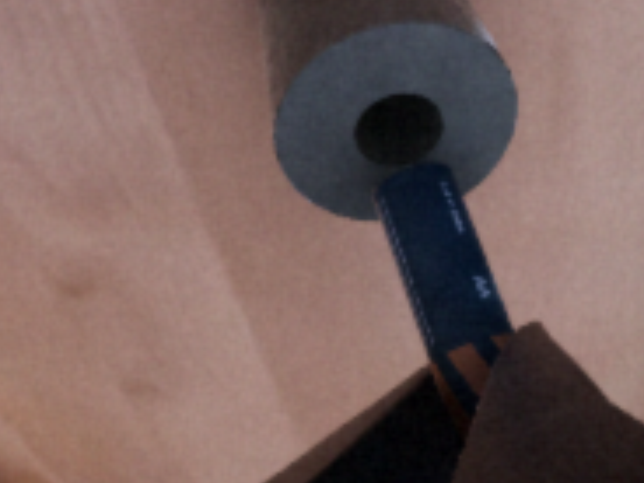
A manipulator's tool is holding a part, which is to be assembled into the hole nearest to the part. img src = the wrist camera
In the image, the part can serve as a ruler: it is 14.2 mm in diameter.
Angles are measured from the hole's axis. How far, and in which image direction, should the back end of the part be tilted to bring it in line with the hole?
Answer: 2° to the left

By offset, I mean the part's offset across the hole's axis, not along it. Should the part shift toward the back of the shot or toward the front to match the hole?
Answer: Toward the front

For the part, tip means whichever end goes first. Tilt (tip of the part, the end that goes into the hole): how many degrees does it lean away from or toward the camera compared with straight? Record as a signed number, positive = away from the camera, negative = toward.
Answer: -25°
